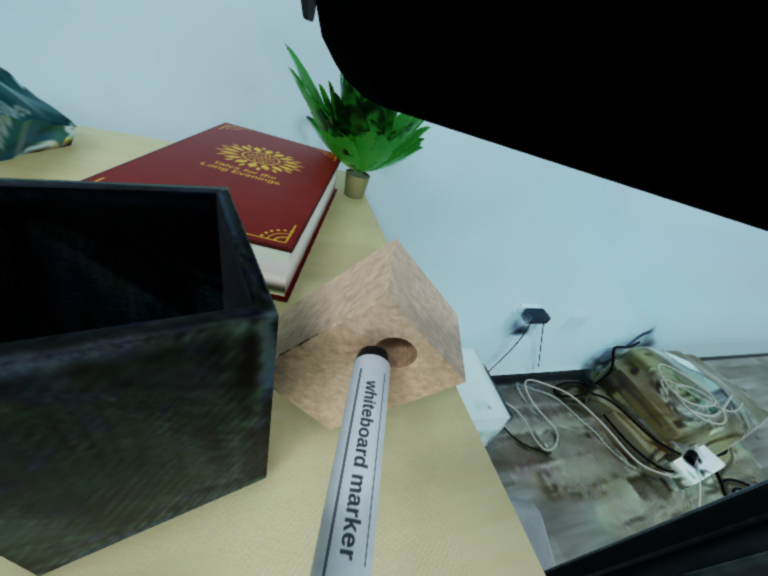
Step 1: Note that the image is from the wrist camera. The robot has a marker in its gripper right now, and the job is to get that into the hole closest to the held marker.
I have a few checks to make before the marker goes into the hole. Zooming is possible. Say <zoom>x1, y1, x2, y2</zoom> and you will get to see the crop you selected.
<zoom>270, 300, 490, 520</zoom>
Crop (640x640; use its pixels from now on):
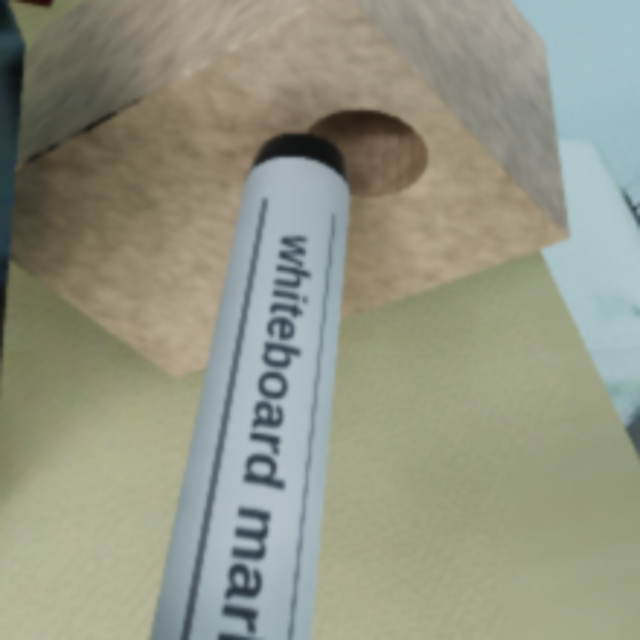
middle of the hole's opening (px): (364, 154)
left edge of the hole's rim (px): (301, 146)
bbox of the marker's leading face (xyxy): [255, 127, 348, 191]
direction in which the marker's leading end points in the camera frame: [0.09, -0.59, 0.80]
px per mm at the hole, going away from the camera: 4.2
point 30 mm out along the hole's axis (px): (347, 320)
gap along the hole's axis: 5.0 mm
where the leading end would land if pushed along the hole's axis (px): (305, 137)
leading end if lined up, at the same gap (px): (361, 178)
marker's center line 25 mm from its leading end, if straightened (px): (277, 299)
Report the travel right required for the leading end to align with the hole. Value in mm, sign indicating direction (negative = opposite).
9.8
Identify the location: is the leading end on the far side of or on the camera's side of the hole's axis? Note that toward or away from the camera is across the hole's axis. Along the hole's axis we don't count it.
camera's side
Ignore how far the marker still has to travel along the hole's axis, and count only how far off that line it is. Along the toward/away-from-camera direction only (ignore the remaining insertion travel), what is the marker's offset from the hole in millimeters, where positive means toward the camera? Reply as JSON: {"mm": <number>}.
{"mm": 2.2}
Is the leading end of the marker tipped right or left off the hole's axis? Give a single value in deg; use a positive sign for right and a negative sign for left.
-1
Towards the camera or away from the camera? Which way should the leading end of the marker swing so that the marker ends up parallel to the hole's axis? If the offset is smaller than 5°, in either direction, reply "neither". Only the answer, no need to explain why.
neither
